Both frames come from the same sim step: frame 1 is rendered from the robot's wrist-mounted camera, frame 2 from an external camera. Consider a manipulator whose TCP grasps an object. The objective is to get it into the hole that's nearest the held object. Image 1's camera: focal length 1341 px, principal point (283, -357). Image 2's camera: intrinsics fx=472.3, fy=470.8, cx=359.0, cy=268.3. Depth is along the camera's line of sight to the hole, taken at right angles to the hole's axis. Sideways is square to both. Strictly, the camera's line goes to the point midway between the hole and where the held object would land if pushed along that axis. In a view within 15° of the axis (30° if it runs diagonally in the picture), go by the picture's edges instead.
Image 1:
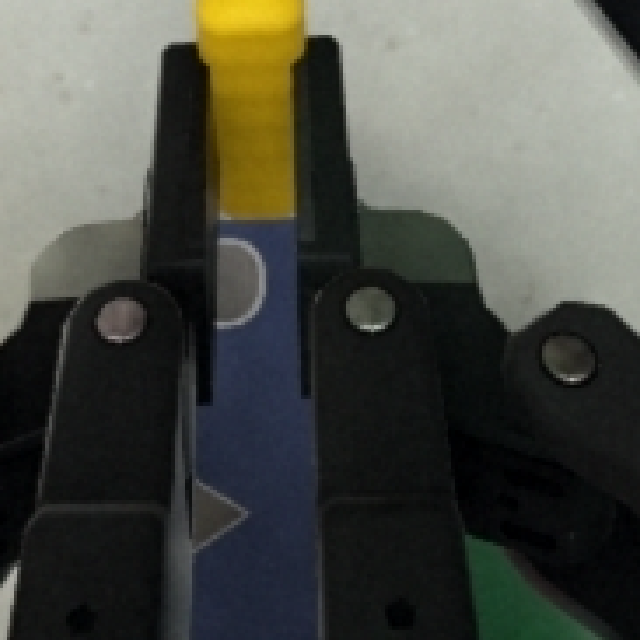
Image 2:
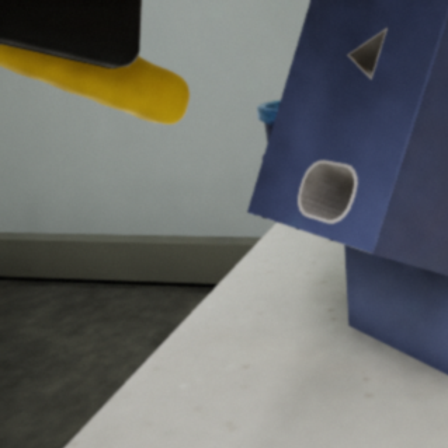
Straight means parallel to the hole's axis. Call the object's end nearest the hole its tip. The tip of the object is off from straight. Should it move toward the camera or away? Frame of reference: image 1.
away
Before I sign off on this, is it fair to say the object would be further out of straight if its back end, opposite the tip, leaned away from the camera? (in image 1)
Yes
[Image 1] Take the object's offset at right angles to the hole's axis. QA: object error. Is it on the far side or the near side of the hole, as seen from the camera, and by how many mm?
Near side, 7 mm
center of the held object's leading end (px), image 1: (260, 198)
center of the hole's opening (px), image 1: (206, 282)
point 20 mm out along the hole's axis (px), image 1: (199, 216)
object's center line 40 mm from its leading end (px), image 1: (251, 16)
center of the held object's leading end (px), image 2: (179, 105)
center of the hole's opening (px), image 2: (326, 191)
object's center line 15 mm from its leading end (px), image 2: (97, 72)
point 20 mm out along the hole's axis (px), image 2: (259, 164)
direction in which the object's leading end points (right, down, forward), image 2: [0.64, 0.12, 0.76]
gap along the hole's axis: 35 mm
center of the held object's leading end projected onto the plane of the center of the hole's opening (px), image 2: (307, 162)
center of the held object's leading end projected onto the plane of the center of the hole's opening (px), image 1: (265, 317)
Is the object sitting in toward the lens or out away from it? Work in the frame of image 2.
out
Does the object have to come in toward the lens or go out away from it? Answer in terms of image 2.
in
